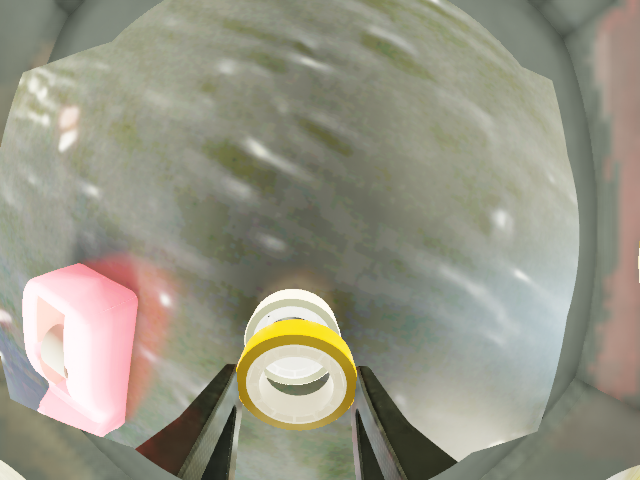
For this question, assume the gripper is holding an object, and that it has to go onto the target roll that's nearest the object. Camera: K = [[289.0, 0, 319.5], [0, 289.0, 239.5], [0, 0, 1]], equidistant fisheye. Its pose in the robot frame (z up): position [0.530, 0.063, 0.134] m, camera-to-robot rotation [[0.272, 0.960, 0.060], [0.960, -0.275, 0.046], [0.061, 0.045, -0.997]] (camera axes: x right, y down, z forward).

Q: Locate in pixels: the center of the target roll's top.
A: (292, 344)
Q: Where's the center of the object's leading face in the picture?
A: (297, 369)
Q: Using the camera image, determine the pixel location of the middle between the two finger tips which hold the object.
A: (296, 376)
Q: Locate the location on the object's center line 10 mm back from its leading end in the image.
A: (296, 384)
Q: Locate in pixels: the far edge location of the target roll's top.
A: (290, 385)
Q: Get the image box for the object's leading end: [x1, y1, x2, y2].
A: [241, 318, 353, 411]
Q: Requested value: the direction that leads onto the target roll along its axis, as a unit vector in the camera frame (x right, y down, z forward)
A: [-0.06, -0.05, 1.00]
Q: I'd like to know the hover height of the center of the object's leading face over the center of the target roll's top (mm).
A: 17 mm
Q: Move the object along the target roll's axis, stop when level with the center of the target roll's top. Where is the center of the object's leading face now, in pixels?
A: (297, 351)
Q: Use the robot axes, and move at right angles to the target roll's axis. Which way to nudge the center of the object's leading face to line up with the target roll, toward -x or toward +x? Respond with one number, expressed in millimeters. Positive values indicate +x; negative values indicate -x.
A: -4
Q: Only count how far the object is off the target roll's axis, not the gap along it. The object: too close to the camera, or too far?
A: Too far
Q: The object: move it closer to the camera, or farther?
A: Closer
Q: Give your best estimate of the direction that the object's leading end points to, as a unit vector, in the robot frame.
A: [-0.06, 0.04, -1.00]
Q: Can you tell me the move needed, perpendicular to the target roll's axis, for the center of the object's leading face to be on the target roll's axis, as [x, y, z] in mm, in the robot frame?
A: [-3.8, -1.1, 0.0]
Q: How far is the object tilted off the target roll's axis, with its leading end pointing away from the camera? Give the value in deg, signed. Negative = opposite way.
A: -4
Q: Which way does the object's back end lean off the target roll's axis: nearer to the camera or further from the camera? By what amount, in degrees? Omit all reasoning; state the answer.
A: further, 4 degrees
